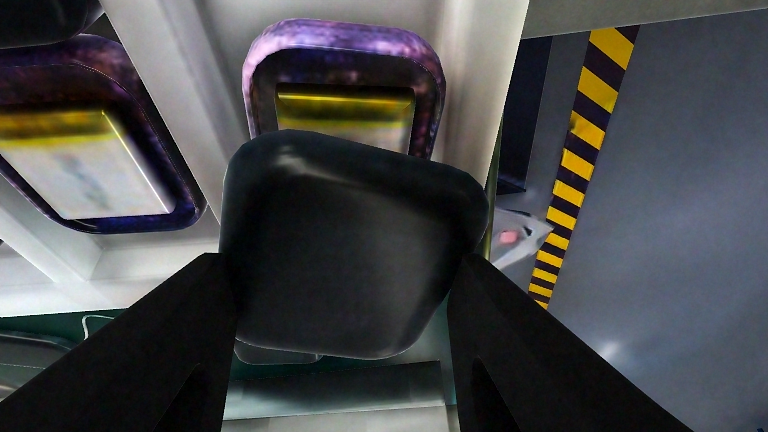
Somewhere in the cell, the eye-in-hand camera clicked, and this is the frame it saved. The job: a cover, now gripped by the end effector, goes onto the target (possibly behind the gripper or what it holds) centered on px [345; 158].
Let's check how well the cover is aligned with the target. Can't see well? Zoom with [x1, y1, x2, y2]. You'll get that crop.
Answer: [170, 0, 590, 420]
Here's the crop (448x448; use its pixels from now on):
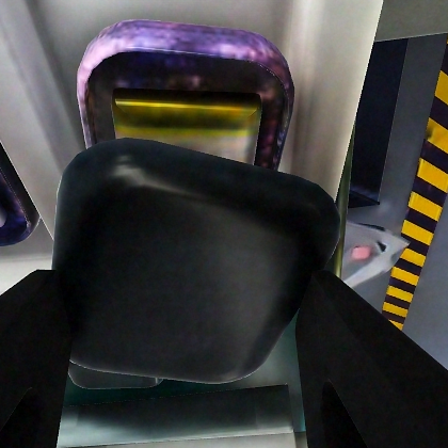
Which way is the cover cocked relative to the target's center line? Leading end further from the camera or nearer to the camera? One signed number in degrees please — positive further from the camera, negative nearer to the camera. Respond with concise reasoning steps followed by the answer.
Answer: If it were straight, the cover would be seen about 56° from end-on
It's seen about 47° from end-on
Its back end leans 56 - 47 = 9° nearer to the camera, so its leading end points further from the camera
Final answer: +9
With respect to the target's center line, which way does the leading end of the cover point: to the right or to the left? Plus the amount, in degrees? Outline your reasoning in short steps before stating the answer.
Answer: Leading end at (183, 284)
10 mm back along its center line: (181, 338)
If it were straight, that would be at (181, 345)
The difference has a component of 0.0 px to the right
At about 7.32 px/mm, that's 0.0 / 7.32 = 0.0 mm
Its back end leans asin(0.0 / 10) = 0° that way
Final answer: 0°
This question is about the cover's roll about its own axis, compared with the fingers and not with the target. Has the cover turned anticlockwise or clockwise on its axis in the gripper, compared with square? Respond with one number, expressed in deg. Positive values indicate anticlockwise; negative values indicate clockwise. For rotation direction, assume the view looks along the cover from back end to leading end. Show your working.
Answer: Across its leading end, its midline runs from (52, 262) to (297, 304)
Square in the fingers, that would run from (54, 285) to (305, 284)
So it's rolled about 14° clockwise
Final answer: -14
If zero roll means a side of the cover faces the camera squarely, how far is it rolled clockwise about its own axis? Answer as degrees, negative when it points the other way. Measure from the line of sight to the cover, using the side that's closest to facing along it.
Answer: +12
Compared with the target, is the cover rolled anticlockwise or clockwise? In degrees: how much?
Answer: Clockwise, 14°
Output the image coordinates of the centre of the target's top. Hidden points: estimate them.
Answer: (187, 168)
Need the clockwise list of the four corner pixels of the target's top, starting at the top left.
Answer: (107, 99), (264, 105), (246, 220), (126, 218)
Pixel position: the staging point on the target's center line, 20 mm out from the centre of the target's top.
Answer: (184, 246)
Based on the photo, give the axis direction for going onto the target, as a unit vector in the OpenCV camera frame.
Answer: [-0.04, -0.75, 0.66]
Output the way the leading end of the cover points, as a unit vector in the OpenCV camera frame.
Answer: [-0.06, -0.63, 0.77]
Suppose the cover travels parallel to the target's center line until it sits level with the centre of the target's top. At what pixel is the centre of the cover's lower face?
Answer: (187, 168)
